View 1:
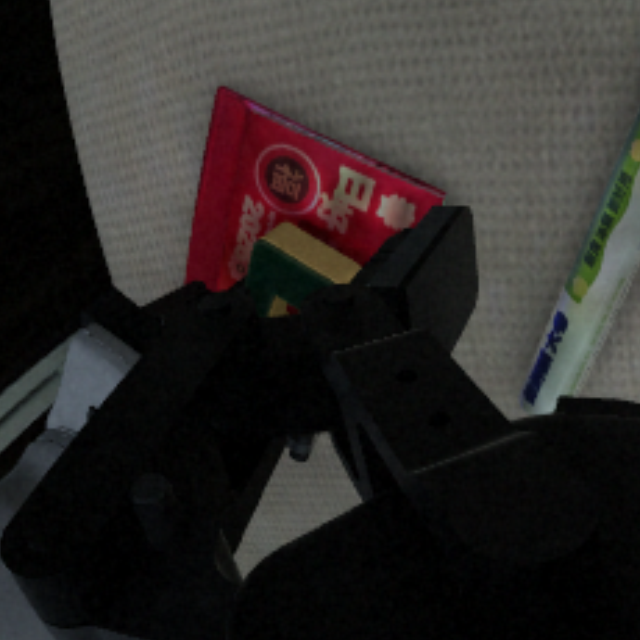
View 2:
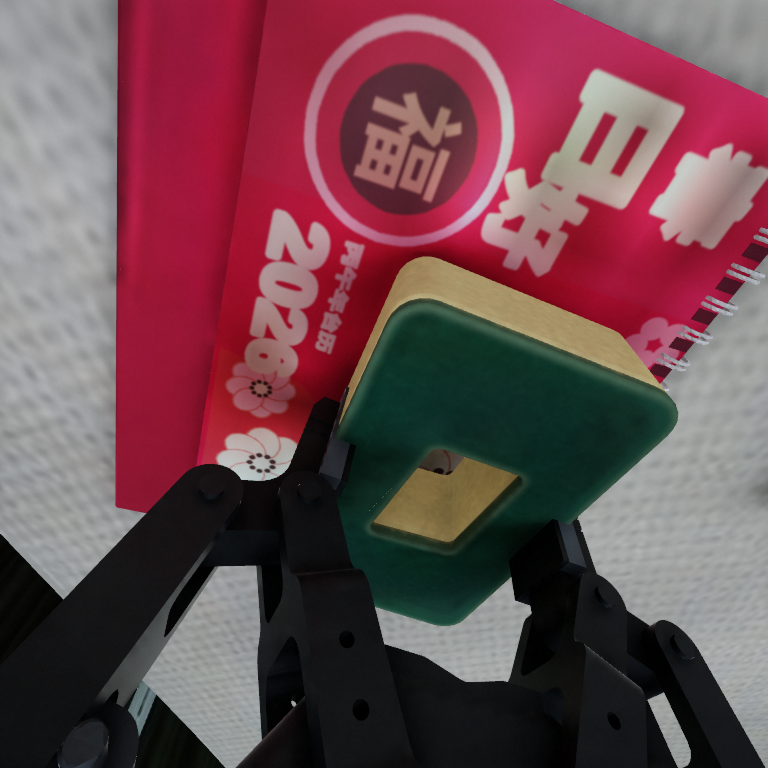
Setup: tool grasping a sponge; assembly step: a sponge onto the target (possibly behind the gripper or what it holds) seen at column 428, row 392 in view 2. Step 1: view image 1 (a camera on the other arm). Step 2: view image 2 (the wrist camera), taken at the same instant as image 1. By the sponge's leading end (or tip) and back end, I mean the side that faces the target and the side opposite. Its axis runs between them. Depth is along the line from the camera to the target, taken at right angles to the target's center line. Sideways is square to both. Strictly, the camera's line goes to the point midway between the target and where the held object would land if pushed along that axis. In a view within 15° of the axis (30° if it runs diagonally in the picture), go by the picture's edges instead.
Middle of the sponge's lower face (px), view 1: [306, 303]
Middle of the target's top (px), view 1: [309, 282]
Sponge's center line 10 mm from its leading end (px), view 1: [298, 310]
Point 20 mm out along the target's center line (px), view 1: [296, 296]
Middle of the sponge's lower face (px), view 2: [435, 434]
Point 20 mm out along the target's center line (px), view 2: [433, 428]
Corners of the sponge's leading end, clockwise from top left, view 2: [413, 238], [636, 339], [449, 552], [297, 500]
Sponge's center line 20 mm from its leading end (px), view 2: [435, 478]
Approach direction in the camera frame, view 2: [0.00, -0.55, 0.84]
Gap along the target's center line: 11.3 mm
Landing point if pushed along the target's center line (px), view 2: [432, 414]
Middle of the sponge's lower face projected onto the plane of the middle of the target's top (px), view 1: [313, 295]
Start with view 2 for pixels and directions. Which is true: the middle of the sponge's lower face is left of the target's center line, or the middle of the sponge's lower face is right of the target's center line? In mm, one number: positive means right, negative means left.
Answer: 0.4
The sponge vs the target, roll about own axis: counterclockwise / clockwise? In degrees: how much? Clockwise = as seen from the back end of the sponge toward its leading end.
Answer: 3.7° clockwise
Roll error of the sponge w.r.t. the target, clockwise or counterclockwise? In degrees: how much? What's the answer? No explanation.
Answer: 3.7° clockwise
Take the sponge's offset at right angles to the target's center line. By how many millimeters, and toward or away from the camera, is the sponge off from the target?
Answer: 10.3 mm away from the camera.
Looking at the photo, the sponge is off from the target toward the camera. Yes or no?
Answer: No
